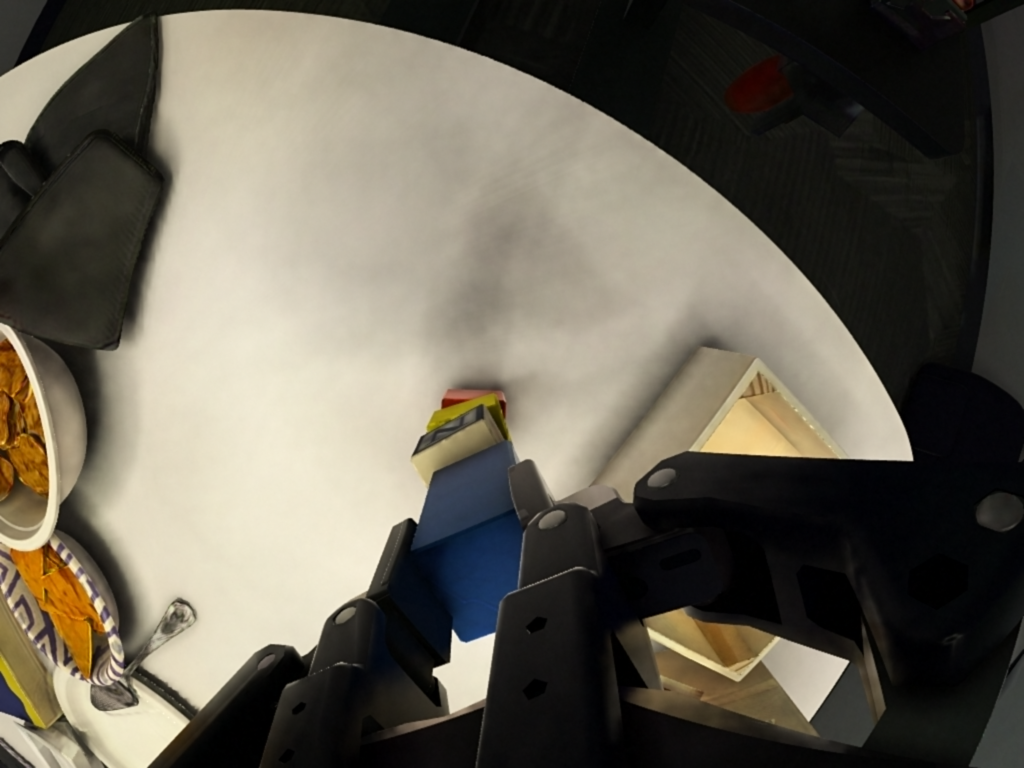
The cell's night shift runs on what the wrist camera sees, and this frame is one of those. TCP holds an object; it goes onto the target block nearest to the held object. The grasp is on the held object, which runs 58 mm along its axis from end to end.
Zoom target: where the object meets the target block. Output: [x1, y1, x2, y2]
[340, 340, 620, 620]
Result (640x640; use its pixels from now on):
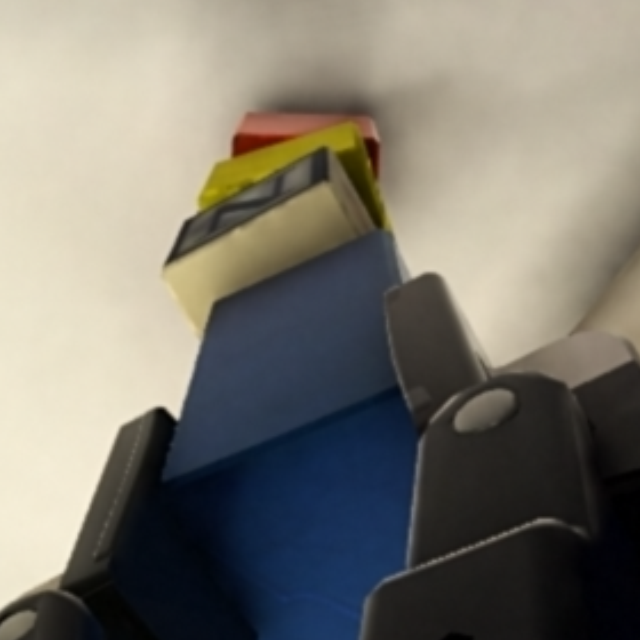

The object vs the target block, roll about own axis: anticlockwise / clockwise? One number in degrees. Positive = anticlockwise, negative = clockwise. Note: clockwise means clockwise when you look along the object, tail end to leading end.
-4

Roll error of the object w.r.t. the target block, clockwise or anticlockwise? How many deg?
clockwise, 4 degrees

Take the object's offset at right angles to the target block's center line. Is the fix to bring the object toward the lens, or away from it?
Toward the lens, 5.5 mm.

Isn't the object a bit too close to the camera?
No

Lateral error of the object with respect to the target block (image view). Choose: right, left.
Right

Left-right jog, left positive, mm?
7.1 mm

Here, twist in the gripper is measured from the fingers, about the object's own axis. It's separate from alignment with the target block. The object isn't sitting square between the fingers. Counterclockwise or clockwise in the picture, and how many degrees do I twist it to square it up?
Counterclockwise, 4°

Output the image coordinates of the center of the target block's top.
(290, 309)

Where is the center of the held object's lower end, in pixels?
(337, 348)

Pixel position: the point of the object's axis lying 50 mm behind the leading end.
(343, 514)

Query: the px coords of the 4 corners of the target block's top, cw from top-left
(154, 269), (329, 177), (424, 346), (254, 431)

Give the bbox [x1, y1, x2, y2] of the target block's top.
[154, 177, 424, 431]

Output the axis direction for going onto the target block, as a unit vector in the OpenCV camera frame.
[-0.06, -0.14, 0.99]

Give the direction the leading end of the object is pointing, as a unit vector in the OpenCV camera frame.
[-0.06, -0.14, 0.99]

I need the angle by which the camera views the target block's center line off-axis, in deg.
19 degrees

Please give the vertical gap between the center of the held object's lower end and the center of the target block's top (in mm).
1.3 mm

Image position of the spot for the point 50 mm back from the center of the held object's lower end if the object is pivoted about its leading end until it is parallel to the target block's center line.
(344, 514)

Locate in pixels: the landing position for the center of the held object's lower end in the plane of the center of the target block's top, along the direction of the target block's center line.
(337, 345)
